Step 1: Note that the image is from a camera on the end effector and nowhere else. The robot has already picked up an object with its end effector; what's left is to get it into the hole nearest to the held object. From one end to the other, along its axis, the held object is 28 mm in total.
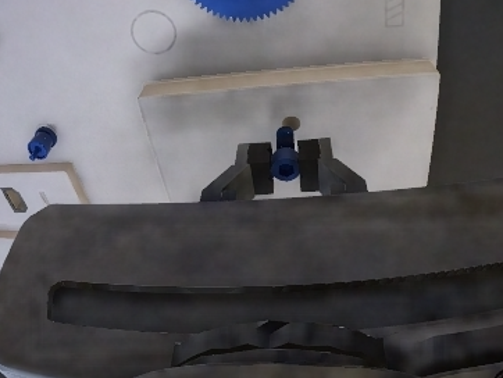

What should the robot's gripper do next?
Shift the object 3.1 mm to the right and 1.7 mm away from the viewer. Then guide it straight in.
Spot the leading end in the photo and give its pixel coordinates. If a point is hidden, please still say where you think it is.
(285, 132)
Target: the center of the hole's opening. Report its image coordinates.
(291, 124)
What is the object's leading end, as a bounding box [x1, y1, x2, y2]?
[276, 125, 293, 139]
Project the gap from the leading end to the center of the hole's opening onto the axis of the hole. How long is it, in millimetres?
9.7 mm
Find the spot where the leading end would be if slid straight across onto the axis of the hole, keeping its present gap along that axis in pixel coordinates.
(291, 135)
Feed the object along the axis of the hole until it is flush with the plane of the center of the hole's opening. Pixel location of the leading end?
(284, 121)
